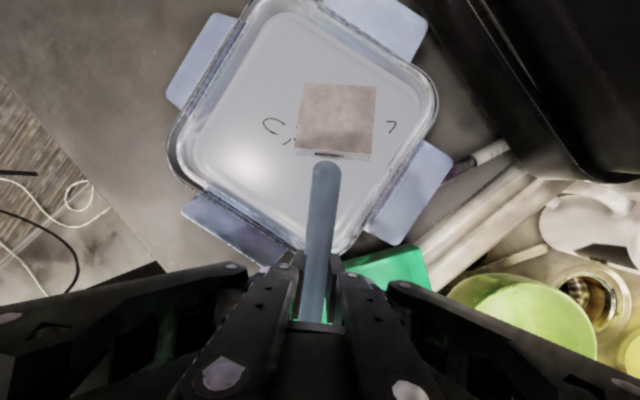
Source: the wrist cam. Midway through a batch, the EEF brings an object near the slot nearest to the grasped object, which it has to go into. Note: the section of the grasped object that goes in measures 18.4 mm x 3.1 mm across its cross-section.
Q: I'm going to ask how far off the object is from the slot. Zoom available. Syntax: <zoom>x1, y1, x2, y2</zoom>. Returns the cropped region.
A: <zoom>260, 140, 390, 270</zoom>
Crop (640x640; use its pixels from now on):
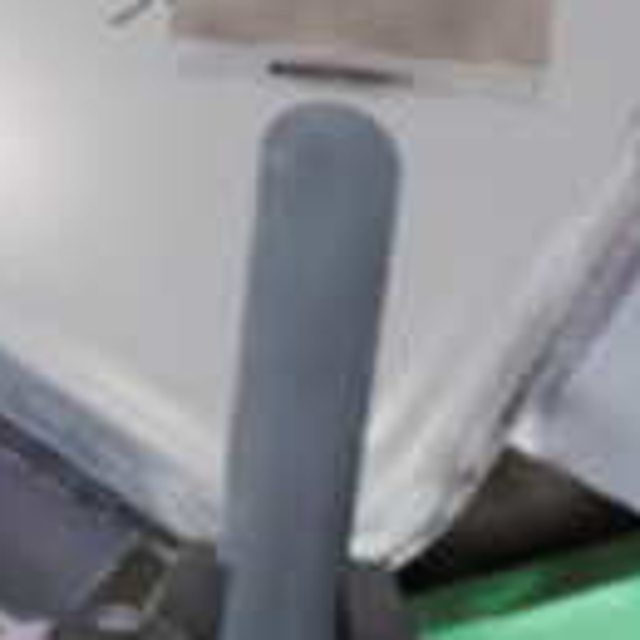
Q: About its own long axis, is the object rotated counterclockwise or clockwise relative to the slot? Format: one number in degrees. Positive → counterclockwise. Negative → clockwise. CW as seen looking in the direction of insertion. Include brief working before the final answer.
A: Across its leading end, its midline runs from (298, 96) to (375, 114)
Matched to the slot, that would run from (297, 102) to (378, 108)
So it's rolled about 18° clockwise
Final answer: -18
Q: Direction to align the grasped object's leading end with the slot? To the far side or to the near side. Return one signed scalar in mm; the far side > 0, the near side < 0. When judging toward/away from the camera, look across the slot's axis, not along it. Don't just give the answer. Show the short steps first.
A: Leading end at (337, 105), slot at (341, 74)
Gap along the axis ≈ 4.2 mm
Pushed straight in, it lands at (341, 75)
Its miss has a component of 1.3 px to the far side
Scale that way ≈ 3.14 px/mm
Offset = 1.3 / 3.14 = 0.4 mm
Final answer: -0.4
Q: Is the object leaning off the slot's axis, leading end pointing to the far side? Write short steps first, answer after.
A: If it were straight, the object would be seen about 68° from end-on
It's seen about 63° from end-on
Its tail end leans 68 - 63 = 5° to the near side, so its leading end points to the far side
Final answer: yes
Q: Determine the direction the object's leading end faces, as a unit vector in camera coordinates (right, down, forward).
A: [0.11, -0.95, 0.29]
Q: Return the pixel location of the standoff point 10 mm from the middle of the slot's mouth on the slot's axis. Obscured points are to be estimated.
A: (332, 147)
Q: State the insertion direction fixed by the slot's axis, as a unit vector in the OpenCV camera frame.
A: [0.12, -0.97, 0.21]
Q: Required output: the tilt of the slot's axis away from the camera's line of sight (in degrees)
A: 66°
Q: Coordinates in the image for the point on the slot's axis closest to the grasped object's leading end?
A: (337, 104)
